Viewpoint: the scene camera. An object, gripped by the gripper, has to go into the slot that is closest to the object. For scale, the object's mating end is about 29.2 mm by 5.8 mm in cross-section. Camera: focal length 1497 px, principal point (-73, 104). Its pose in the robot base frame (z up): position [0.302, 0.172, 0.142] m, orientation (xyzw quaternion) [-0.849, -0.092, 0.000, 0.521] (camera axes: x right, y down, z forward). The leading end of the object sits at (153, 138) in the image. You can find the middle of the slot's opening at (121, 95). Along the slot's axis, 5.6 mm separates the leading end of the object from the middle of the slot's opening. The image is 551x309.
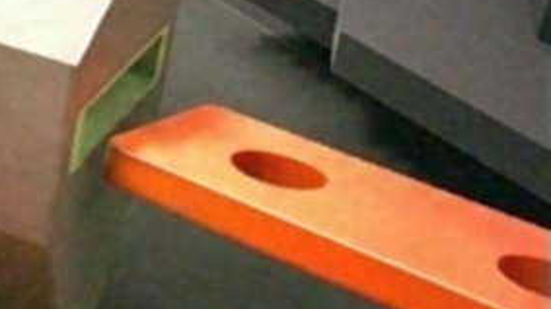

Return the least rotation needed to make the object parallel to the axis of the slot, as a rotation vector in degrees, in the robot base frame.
[1, 2, 14]
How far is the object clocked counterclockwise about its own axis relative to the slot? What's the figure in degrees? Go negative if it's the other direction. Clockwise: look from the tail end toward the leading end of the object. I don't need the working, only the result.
-7
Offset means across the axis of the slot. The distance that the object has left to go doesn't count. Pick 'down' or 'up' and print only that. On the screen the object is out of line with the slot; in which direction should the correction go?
up
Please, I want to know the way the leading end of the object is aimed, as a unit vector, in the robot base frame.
[-0.85, 0.52, -0.03]
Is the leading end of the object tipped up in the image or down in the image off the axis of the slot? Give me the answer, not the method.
up
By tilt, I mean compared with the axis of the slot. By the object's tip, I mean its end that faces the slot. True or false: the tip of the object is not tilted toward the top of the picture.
False
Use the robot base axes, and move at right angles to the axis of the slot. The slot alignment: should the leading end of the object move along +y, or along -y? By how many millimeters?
1 mm +y
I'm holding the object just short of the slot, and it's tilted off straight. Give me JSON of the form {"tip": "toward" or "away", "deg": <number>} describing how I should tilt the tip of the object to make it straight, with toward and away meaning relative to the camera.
{"tip": "toward", "deg": 13}
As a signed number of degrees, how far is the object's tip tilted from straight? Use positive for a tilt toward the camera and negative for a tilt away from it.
-13°
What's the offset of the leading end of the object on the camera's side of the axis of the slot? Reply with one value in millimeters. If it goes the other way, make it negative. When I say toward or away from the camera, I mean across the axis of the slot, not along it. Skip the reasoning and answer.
-2
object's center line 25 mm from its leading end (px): (318, 206)
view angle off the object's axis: 65°
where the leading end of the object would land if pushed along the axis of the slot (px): (115, 127)
